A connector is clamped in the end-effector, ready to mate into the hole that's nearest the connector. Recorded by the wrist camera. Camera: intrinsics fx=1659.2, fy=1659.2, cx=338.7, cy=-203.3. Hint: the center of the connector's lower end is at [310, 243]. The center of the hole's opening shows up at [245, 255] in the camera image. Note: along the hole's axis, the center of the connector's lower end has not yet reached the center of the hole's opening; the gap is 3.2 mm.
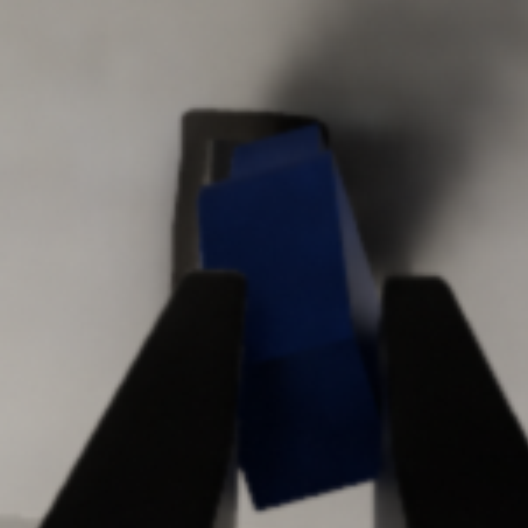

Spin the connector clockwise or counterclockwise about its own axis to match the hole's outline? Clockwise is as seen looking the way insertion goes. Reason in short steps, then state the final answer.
Across its leading end, its midline runs from [268, 254] to [352, 231]
Matched to the hole, that would run from [266, 239] to [354, 246]
So it's rolled about 21° counterclockwise
So: Clockwise
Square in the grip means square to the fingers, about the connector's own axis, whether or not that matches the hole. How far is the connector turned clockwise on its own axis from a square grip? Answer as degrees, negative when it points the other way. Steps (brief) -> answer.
Across its leading end, its midline runs from [268, 254] to [352, 231]
Square in the fingers, that would run from [266, 241] to [354, 244]
So it's rolled about 19° counterclockwise
So: -19
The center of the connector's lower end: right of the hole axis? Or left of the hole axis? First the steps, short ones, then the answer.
Leading end at [310, 243], hole at [245, 255]
Gap along the axis ≈ 3.2 mm
Pushed straight in, it lands at [311, 223]
Its miss has a component of 63.1 px right
Scale that way ≈ 12.66 px/mm
Offset = 63.1 / 12.66 = 5.0 mm
So: Right
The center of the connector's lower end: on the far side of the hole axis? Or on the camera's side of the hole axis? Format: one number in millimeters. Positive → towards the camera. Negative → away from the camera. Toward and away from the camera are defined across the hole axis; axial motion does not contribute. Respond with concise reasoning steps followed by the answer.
Leading end at [310, 243], hole at [245, 255]
Gap along the axis ≈ 3.2 mm
Pushed straight in, it lands at [311, 223]
Its miss has a component of 38.1 px towards the camera
Scale that way ≈ 11.62 px/mm
Offset = 38.1 / 11.62 = 3.3 mm
So: 3.3
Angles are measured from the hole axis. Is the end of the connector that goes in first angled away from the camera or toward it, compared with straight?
away
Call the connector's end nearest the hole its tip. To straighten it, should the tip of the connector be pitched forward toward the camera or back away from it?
The tip should be pitched forward toward the camera.
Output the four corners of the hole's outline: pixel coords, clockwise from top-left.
[205, 137], [301, 145], [283, 369], [190, 362]
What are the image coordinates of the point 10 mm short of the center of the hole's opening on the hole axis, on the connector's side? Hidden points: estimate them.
[236, 321]
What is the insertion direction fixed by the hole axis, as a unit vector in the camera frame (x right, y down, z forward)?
[0.01, -0.22, 0.98]
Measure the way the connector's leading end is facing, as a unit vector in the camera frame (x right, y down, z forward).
[0.00, -0.17, 0.99]
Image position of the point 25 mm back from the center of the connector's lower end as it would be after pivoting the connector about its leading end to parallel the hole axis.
[299, 435]
